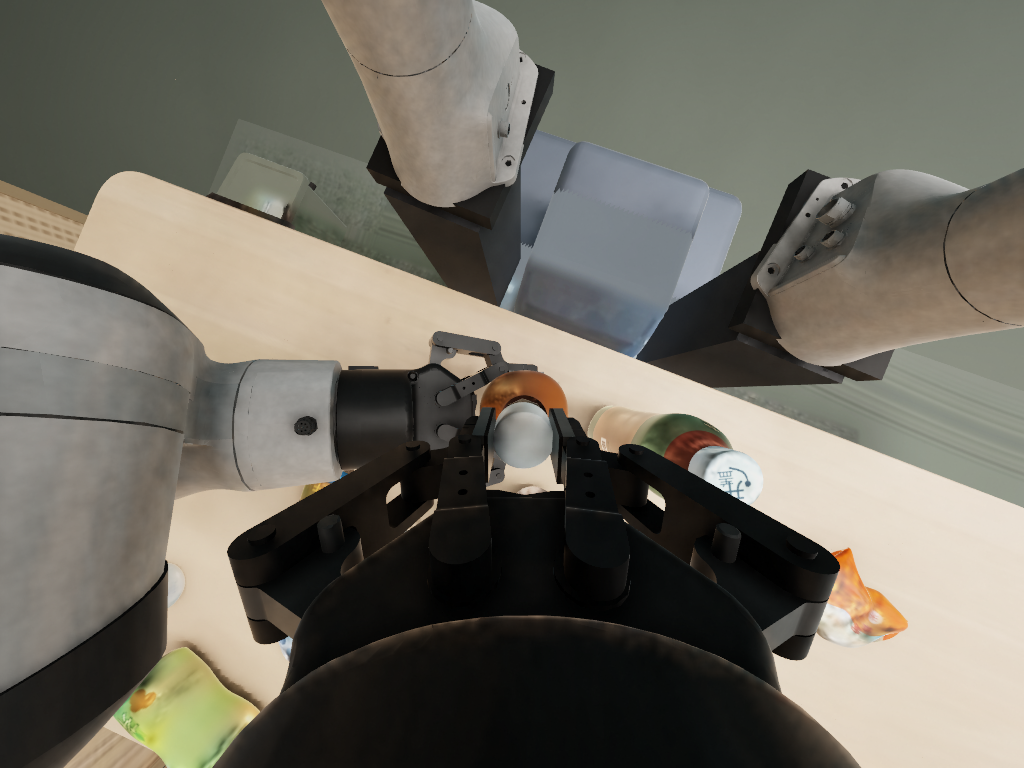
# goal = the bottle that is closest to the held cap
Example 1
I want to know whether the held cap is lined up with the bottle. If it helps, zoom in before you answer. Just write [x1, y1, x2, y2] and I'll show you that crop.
[450, 360, 560, 470]
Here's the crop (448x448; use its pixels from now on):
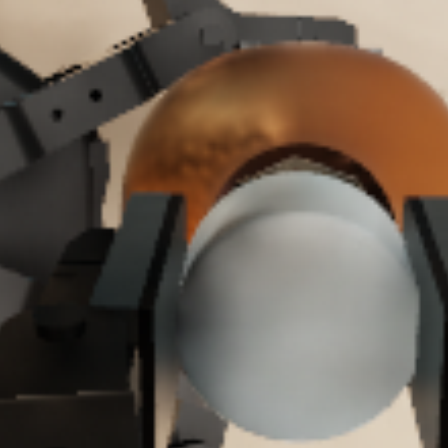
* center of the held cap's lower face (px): (296, 277)
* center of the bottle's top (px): (299, 247)
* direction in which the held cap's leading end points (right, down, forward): [0.02, -0.24, 0.97]
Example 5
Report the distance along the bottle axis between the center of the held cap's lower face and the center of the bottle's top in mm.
Unclear when looking along the axis: about 1 to 19 mm. A look from the side would help.
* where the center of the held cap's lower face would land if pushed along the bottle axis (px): (296, 272)
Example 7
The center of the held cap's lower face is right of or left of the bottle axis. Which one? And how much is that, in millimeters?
left, 0.3 mm
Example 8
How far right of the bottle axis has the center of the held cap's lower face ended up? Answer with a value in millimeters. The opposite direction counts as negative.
-0.3
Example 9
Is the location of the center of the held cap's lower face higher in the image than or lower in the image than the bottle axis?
lower
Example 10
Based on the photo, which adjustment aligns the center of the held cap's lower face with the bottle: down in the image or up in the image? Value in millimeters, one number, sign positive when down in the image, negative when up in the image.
-3.4
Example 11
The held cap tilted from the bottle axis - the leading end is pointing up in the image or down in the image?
up
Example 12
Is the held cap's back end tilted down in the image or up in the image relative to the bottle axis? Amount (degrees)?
down, 16 degrees
